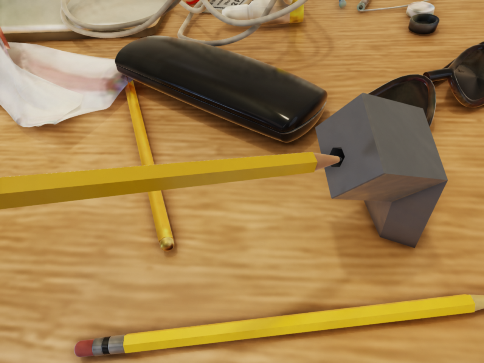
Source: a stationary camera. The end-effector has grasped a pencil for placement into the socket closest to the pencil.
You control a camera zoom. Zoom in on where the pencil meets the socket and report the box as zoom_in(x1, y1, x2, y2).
zoom_in(240, 90, 390, 240)
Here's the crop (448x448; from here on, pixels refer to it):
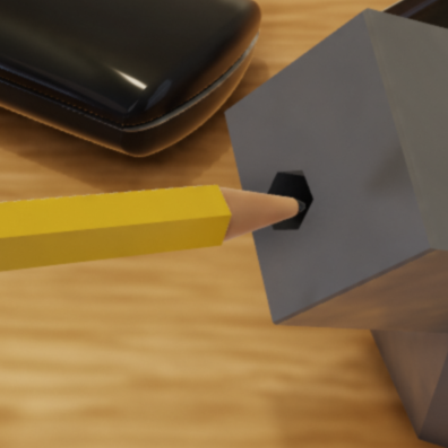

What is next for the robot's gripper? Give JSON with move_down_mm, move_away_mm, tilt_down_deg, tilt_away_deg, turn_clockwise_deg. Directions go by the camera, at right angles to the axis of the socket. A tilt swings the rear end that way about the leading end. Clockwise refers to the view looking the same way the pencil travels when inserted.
{"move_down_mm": -0.4, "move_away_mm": 10.0, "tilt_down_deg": -9, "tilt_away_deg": 1, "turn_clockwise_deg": 0}
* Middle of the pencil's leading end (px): [303, 206]
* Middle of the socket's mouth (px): [287, 200]
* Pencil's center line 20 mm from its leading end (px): [168, 219]
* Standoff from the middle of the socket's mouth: 7.2 mm
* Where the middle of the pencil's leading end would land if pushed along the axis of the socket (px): [346, 211]
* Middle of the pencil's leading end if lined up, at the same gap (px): [245, 195]
